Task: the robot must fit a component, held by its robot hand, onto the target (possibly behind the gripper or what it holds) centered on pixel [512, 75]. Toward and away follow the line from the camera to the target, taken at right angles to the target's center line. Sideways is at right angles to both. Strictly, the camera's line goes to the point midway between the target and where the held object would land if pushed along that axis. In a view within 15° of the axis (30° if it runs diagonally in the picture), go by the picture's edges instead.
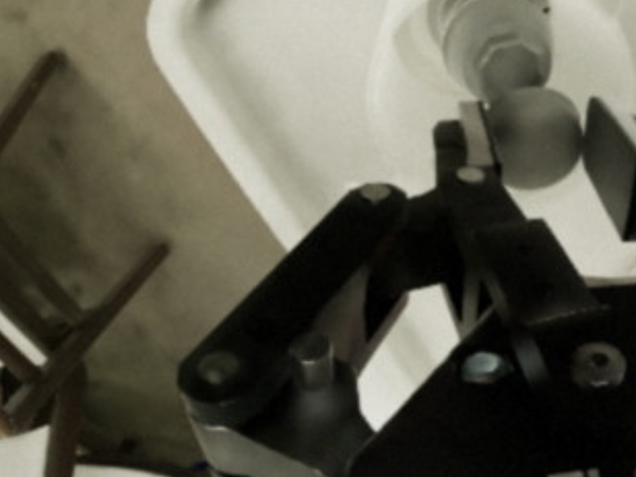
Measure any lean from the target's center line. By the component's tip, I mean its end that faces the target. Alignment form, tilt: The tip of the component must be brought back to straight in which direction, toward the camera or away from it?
The tip must be brought back 6.6° away from the camera.

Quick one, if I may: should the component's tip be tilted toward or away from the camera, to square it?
Away

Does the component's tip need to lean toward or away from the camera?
It needs to lean away from the camera.

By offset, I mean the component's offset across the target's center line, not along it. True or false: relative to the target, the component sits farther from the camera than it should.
True

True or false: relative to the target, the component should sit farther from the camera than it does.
False

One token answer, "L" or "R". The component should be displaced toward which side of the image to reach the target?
R

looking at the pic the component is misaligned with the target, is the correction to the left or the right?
to the right
